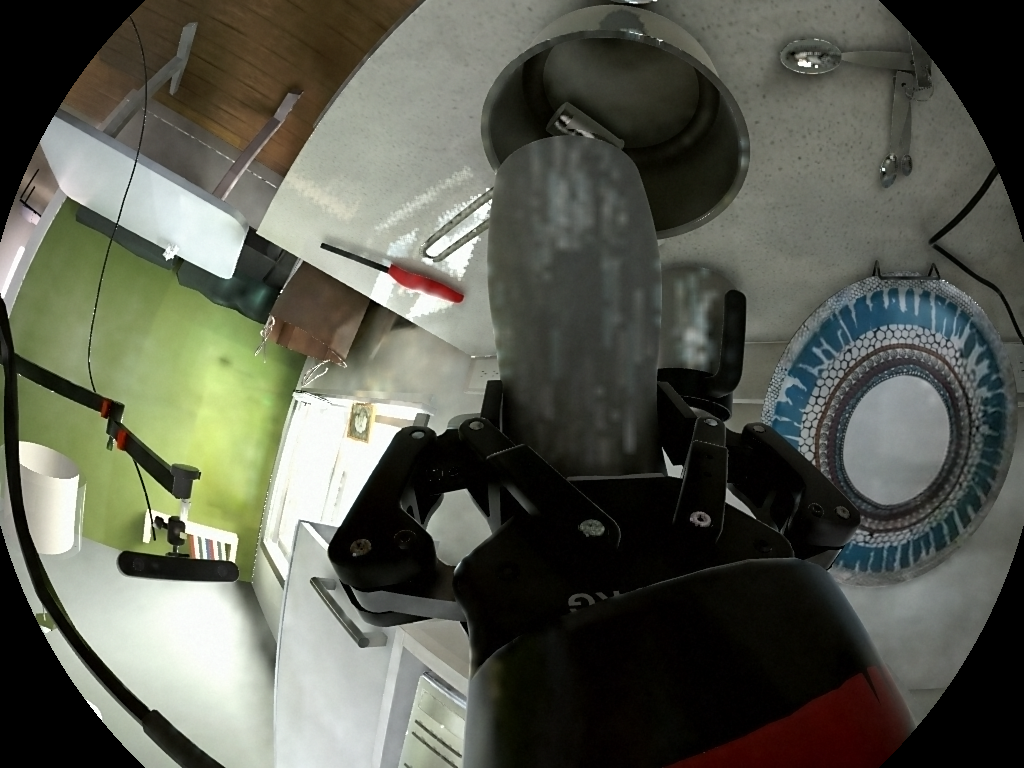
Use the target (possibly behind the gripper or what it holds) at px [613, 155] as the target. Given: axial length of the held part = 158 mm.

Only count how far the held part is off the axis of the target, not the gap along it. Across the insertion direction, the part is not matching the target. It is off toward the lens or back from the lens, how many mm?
Toward the lens, 4 mm.
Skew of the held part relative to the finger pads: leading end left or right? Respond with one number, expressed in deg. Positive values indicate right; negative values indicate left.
0
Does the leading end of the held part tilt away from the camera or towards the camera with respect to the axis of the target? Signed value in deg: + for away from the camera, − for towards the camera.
-8
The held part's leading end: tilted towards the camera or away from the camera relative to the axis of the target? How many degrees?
Towards, 8°
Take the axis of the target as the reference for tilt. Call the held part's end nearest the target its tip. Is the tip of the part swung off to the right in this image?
No.
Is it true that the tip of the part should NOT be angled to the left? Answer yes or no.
yes
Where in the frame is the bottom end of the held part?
(567, 183)
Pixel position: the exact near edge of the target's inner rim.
(638, 40)
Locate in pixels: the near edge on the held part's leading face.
(575, 133)
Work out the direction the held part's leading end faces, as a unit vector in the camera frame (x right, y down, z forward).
[0.00, -0.99, 0.15]
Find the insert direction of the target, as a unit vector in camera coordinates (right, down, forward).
[0.24, -0.94, 0.26]
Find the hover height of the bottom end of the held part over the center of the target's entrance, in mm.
40 mm
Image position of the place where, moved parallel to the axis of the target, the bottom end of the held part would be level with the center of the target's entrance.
(577, 143)
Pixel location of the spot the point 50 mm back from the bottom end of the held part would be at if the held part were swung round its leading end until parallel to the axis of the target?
(550, 250)
